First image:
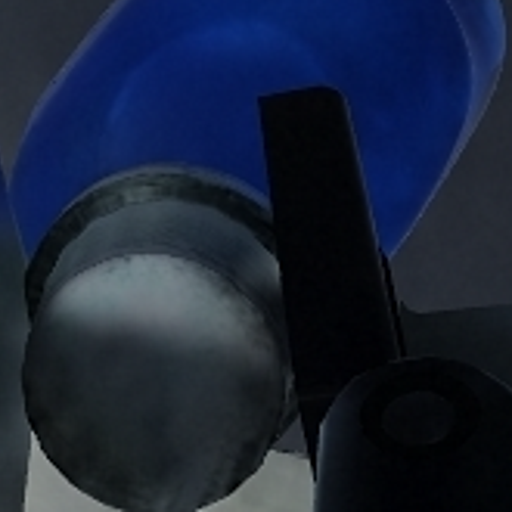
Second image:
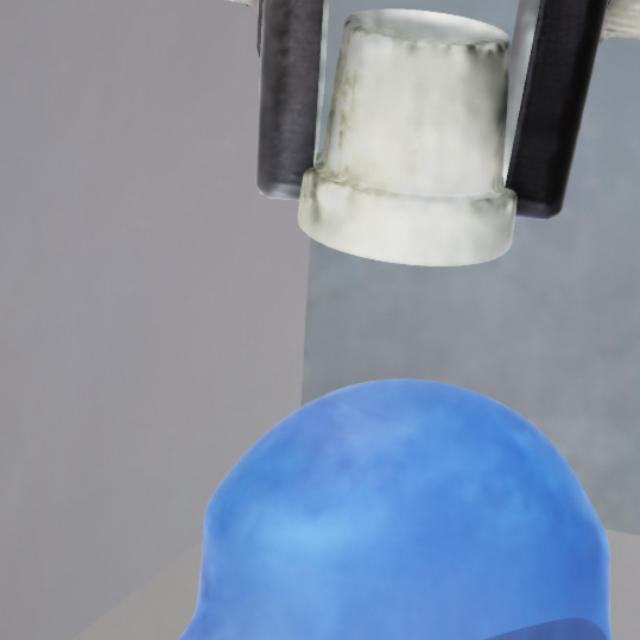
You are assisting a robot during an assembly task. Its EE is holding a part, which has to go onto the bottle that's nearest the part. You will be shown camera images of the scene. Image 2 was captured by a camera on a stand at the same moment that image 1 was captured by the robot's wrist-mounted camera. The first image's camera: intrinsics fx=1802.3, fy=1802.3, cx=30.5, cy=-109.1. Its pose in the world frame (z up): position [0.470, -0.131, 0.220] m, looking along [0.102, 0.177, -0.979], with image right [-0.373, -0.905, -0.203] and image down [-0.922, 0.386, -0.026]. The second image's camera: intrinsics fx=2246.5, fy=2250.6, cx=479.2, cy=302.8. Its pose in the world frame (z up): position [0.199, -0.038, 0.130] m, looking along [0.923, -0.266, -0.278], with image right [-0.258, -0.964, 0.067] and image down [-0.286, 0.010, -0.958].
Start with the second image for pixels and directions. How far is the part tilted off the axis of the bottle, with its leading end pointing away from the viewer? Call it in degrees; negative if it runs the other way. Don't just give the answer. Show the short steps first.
If it were straight, the part would be seen about 75° from end-on
It's seen about 73° from end-on
Its rear end leans 75 - 73 = 2° toward the viewer, so its leading end points away from the viewer
Answer: 2
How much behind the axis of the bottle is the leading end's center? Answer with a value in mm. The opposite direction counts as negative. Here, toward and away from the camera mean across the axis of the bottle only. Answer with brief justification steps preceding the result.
Leading end at (404, 233), bottle at (401, 390)
Gap along the axis ≈ 21.8 mm
Pushed straight on, it lands at (394, 408)
Its miss has a component of 18.7 px toward the viewer
Scale that way ≈ 2.63 px/mm
Offset = 18.7 / 2.63 = 7.1 mm
Answer: -7.1
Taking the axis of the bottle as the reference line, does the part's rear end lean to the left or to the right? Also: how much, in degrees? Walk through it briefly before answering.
Leading end at (404, 233)
20 mm back along its center line: (423, 67)
If it were straight, that would be at (414, 65)
The difference has a component of 9.4 px to the right
At about 8.66 px/mm, that's 9.4 / 8.66 = 1.1 mm
Its rear end leans asin(1.1 / 20) = 3° that way, so its leading end points to the left
Answer: 3° right
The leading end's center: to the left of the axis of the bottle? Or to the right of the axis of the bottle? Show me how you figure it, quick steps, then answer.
Leading end at (404, 233), bottle at (401, 390)
Gap along the axis ≈ 21.8 mm
Pushed straight on, it lands at (394, 408)
Its miss has a component of 6.4 px to the left
Scale that way ≈ 8.18 px/mm
Offset = 6.4 / 8.18 = 0.8 mm
Answer: Left
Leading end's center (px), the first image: (173, 308)
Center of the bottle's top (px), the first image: (199, 190)
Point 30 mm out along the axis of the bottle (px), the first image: (158, 240)
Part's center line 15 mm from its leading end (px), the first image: (161, 352)
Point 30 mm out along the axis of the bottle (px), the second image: (415, 153)
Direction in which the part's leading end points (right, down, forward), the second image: [-0.12, 0.94, 0.31]
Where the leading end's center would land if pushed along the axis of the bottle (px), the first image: (201, 263)
